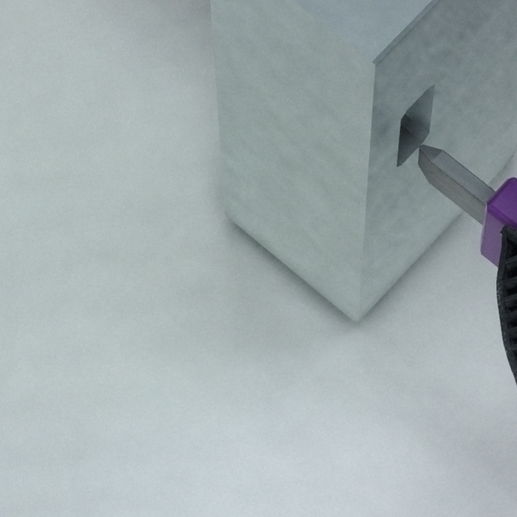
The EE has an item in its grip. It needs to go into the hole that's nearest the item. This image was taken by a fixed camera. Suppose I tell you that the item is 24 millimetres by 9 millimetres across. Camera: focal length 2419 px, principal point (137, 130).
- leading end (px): (419, 153)
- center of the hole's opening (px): (415, 126)
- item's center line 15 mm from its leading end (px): (481, 202)
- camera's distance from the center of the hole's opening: 46.4 cm
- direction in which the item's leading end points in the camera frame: [-0.73, -0.60, 0.33]
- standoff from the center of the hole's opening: 5 mm
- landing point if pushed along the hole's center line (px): (399, 138)
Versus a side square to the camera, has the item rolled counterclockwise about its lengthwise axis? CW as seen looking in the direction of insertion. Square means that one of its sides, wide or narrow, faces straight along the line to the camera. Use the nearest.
no
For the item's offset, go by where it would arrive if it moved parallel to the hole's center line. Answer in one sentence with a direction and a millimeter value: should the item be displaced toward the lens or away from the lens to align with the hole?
It should be displaced 4 mm away from the lens.
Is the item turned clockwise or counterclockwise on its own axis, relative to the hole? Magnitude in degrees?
1 degree counterclockwise
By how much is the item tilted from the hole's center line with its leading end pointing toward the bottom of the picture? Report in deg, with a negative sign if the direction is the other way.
0
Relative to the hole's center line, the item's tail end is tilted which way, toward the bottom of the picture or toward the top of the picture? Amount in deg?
0 degrees
